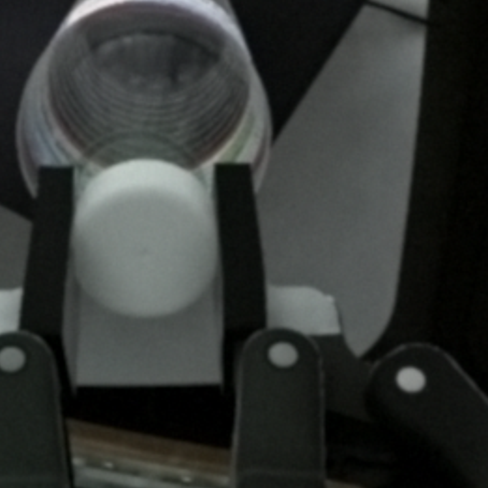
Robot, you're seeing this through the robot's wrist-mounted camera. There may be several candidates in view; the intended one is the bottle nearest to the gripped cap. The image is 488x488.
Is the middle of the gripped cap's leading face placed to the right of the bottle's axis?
Yes

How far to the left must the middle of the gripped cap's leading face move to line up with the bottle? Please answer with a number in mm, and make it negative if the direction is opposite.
2.0

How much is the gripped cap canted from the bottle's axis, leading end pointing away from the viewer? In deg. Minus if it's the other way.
2

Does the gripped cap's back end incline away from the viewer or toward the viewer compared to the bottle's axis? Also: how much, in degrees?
Toward, 2°

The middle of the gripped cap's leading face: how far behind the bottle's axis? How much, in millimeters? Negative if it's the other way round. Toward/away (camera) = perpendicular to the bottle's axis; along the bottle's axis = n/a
1.6

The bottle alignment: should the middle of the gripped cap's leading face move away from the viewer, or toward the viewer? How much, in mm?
Toward, 1.6 mm
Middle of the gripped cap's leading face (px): (145, 228)
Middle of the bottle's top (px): (137, 197)
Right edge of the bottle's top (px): (208, 202)
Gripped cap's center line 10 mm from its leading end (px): (145, 252)
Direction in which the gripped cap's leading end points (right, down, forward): [-0.10, -0.30, 0.95]
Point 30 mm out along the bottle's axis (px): (131, 273)
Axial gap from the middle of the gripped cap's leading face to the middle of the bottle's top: 10.3 mm
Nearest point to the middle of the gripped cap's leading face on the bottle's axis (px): (135, 220)
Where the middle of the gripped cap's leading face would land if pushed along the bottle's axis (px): (146, 205)
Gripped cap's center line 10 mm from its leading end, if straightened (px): (144, 254)
